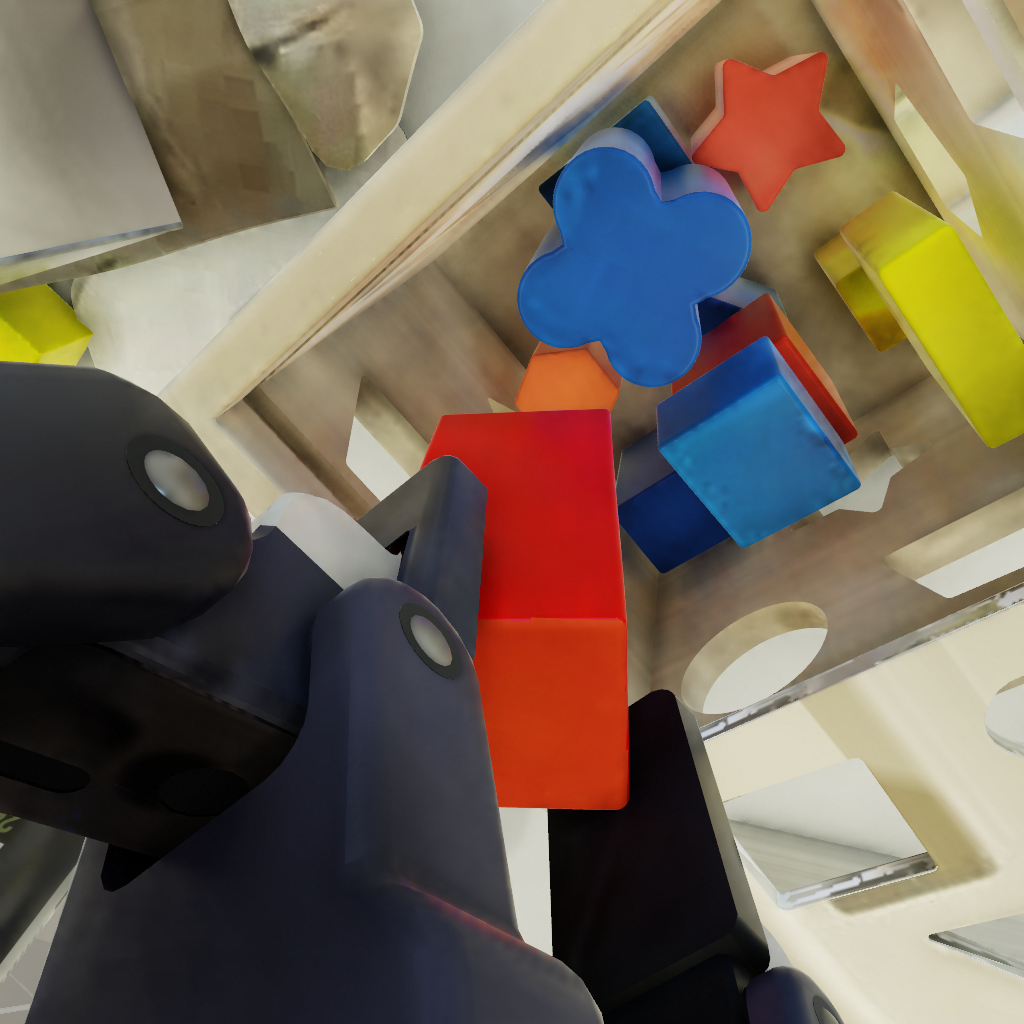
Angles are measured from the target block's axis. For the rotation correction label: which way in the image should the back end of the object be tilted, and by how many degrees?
Left, 5°
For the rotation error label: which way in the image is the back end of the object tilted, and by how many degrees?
Right, 5°
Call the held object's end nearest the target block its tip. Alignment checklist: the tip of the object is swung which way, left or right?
left
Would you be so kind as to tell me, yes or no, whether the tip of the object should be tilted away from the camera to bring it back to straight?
No
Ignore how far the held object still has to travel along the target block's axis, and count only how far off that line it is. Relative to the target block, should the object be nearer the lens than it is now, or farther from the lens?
Farther
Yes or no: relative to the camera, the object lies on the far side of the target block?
No
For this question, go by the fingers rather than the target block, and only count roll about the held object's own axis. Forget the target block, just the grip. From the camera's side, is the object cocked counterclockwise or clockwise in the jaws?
clockwise
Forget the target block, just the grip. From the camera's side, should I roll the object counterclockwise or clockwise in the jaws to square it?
counterclockwise
